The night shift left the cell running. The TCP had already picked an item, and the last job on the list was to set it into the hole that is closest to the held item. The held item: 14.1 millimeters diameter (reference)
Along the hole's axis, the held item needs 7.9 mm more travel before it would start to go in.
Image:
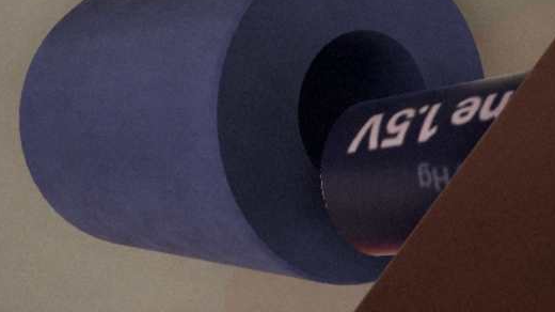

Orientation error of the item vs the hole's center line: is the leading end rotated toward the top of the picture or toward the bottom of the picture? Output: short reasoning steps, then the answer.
Leading end at (372, 177)
10 mm back along its center line: (456, 166)
If it were straight, that would be at (443, 182)
The difference has a component of 15.5 px toward the top of the picture
At about 11.75 px/mm, that's 15.5 / 11.75 = 1.3 mm
Its rear end leans asin(1.3 / 10) = 7° that way, so its leading end points toward the bottom of the picture
=> down
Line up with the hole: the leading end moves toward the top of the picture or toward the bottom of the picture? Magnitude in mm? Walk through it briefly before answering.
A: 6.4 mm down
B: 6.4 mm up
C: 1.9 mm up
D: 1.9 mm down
Leading end at (372, 177), hole at (366, 110)
Gap along the axis ≈ 7.9 mm
Pushed straight in, it lands at (322, 174)
Its miss has a component of 64.9 px toward the bottom of the picture
Scale that way ≈ 10.13 px/mm
Offset = 64.9 / 10.13 = 6.4 mm
=> B
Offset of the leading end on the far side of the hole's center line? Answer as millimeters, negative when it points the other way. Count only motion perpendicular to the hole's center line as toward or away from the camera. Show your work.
Leading end at (372, 177), hole at (366, 110)
Gap along the axis ≈ 7.9 mm
Pushed straight in, it lands at (322, 174)
Its miss has a component of 41.3 px to the near side
Scale that way ≈ 8.17 px/mm
Offset = 41.3 / 8.17 = 5.1 mm
=> -5.1
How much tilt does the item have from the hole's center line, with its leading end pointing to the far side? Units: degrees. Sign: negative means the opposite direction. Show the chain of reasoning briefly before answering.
If it were straight, the item would be seen about 38° from end-on
It's seen about 47° from end-on
Its rear end leans 47 - 38 = 9° to the far side, so its leading end points to the near side
=> -9
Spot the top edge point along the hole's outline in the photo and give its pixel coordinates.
(369, 30)
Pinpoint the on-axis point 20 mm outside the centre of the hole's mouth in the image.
(504, 109)
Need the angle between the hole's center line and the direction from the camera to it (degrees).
37°
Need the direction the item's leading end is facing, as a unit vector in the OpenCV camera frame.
[-0.80, 0.19, 0.57]
